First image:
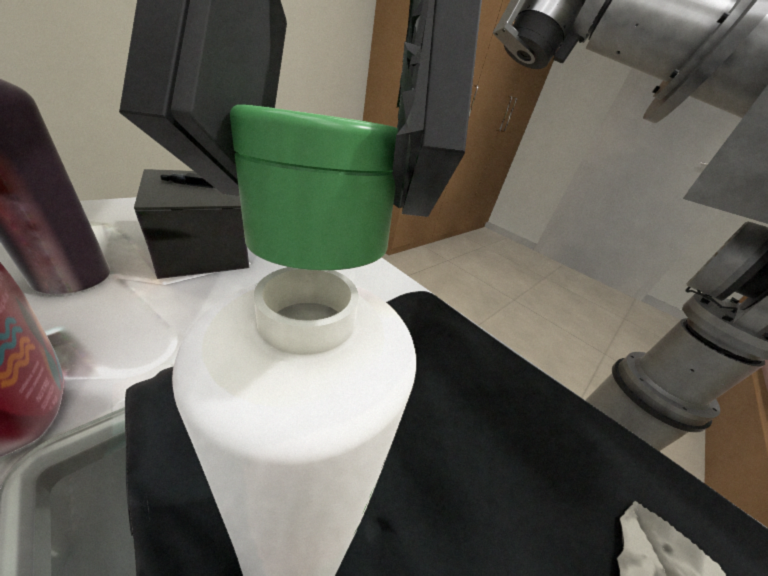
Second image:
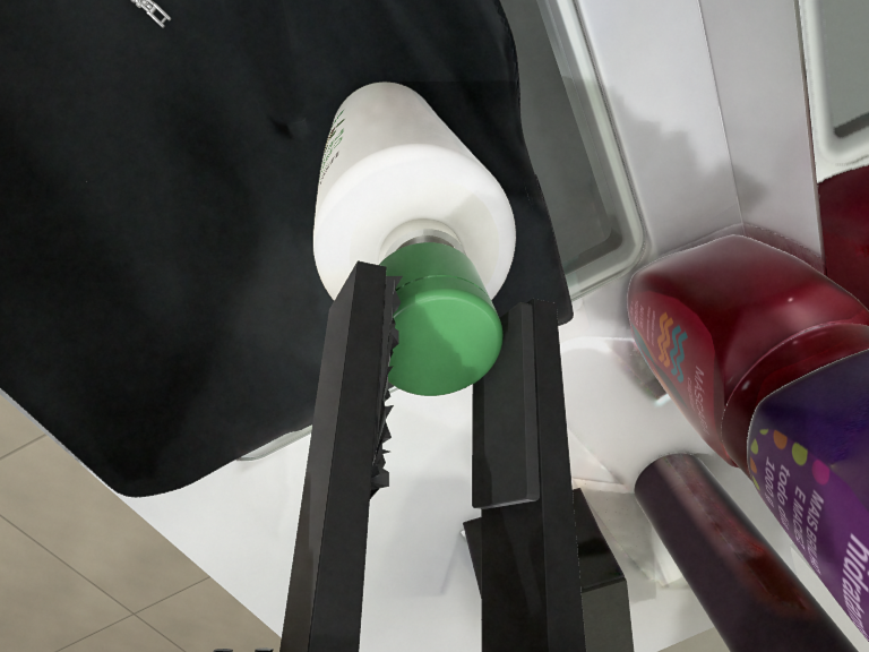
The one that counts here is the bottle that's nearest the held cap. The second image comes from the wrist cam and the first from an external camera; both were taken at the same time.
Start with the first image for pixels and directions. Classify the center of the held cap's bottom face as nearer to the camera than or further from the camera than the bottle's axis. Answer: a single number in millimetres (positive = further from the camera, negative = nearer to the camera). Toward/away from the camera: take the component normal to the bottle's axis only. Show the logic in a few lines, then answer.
The first image: leading end at (320, 241), bottle at (308, 291)
The second image: leading end at (423, 293), bottle at (425, 270)
Let g be the gap along the axis, d the offset away from the first image's camera, and s the offset to the right in the first image
s ≈ 2.3 mm
In the first image it looks 12.0 mm out along the axis: 0.8 g + 0.6 d - 0.01 s = 12.0
In the second image it looks 5.9 mm out along the axis: 0.41 g + 0.84 d - 0.36 s = 5.9
Solving: g = 14.2 mm, d = 1.1 mm
Final answer: 1.1
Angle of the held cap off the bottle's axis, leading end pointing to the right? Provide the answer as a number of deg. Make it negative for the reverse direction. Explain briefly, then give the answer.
Leading end at (320, 241)
20 mm back along its center line: (321, 148)
If it were straight, that would be at (324, 150)
The difference has a component of 3.4 px to the left
At about 5.17 px/mm, that's 3.4 / 5.17 = 0.7 mm
Its tail end leans asin(0.7 / 20) = 2° that way, so its leading end points to the right
Final answer: 2
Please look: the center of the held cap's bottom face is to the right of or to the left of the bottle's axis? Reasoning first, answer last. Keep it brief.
Leading end at (320, 241), bottle at (308, 291)
Gap along the axis ≈ 14.2 mm
Pushed straight on, it lands at (317, 289)
Its miss has a component of 8.9 px to the right
Scale that way ≈ 3.91 px/mm
Offset = 8.9 / 3.91 = 2.3 mm
Final answer: Right
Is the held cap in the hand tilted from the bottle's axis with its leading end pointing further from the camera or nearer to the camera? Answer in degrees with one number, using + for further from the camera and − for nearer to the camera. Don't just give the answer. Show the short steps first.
If it were straight, the held cap would be seen about 63° from end-on
It's seen about 69° from end-on
Its tail end leans 69 - 63 = 6° further from the camera, so its leading end points nearer to the camera
Final answer: -6
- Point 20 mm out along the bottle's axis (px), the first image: (310, 219)
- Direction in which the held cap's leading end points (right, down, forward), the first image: [-0.12, 0.87, 0.48]
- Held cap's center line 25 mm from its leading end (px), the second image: (439, 348)
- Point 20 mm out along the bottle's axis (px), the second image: (435, 299)
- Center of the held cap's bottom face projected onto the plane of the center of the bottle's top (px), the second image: (417, 273)
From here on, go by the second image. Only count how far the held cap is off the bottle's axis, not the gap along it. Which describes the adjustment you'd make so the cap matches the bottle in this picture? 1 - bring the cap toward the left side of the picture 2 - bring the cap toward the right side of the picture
2
